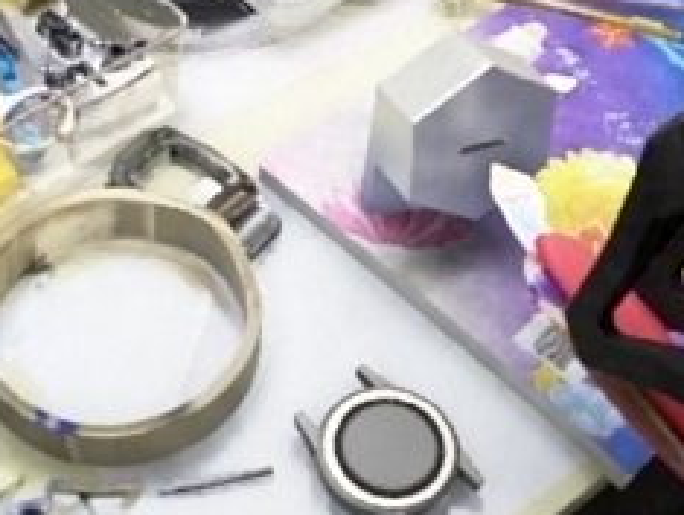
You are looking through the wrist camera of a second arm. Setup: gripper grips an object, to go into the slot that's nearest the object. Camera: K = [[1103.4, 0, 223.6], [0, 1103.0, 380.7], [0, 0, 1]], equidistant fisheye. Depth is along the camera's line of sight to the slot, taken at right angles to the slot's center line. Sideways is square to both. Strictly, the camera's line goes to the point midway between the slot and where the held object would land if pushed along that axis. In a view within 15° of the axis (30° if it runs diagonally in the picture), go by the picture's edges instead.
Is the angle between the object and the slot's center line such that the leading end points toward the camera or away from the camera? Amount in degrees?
10° toward

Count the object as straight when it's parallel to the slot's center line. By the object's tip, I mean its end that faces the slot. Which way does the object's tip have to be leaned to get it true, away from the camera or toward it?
Away

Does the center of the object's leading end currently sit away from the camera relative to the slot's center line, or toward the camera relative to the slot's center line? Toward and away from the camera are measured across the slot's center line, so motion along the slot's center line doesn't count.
away

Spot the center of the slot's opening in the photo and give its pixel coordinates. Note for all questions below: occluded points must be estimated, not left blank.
(484, 145)

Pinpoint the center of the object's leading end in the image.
(493, 165)

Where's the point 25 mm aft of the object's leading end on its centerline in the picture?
(541, 224)

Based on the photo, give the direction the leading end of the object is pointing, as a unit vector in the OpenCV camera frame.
[-0.40, -0.75, 0.53]

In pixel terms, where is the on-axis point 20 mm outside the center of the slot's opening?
(520, 184)

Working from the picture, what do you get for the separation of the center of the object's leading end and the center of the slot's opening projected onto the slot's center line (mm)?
3.1

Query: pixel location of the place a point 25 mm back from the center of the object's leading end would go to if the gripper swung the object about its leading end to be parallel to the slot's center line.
(538, 214)

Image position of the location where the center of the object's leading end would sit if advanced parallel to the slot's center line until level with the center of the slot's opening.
(487, 159)
